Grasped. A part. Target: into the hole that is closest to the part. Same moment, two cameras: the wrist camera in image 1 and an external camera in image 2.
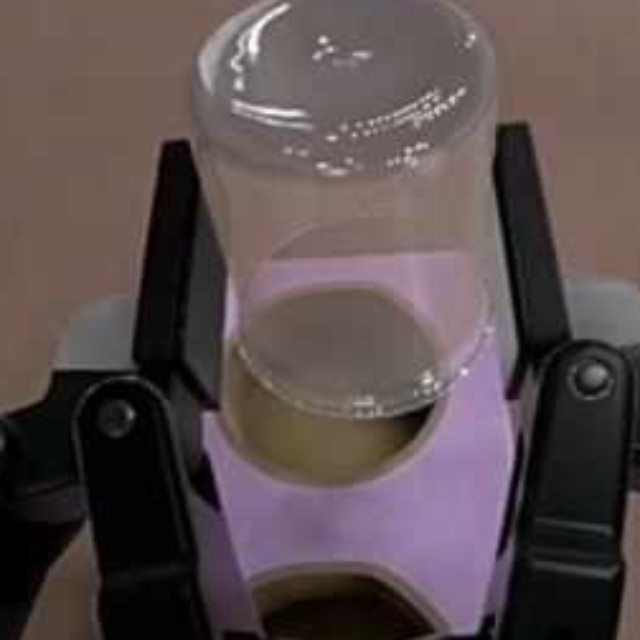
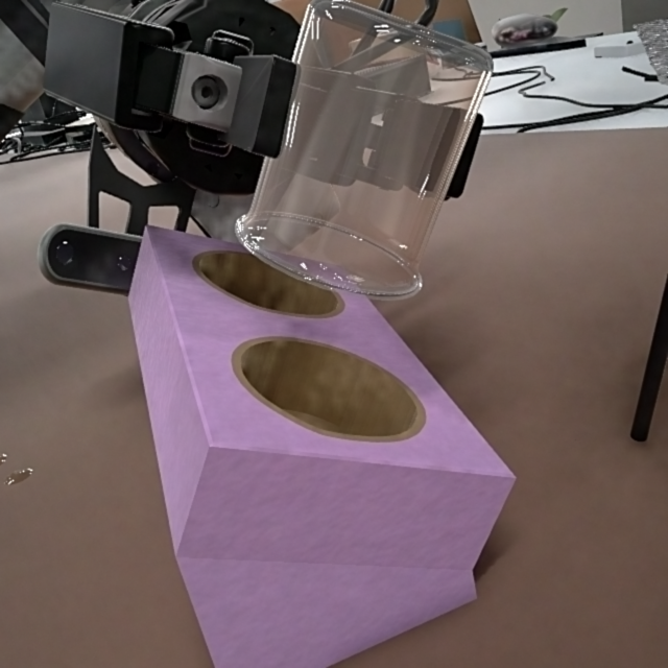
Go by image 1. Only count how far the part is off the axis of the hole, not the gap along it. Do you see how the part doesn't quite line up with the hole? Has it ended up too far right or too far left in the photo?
It's ended up too far right.
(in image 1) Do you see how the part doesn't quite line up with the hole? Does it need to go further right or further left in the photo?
It needs to go further left.
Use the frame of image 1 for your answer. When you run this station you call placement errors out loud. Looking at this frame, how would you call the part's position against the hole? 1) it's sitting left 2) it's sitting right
2
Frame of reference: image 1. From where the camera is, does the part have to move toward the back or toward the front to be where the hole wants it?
back
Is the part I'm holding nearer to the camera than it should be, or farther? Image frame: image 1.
It's nearer than it should be.
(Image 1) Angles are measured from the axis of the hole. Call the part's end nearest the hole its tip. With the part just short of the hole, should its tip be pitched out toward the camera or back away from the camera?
Back away from the camera
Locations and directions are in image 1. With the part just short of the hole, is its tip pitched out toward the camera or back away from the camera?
Out toward the camera
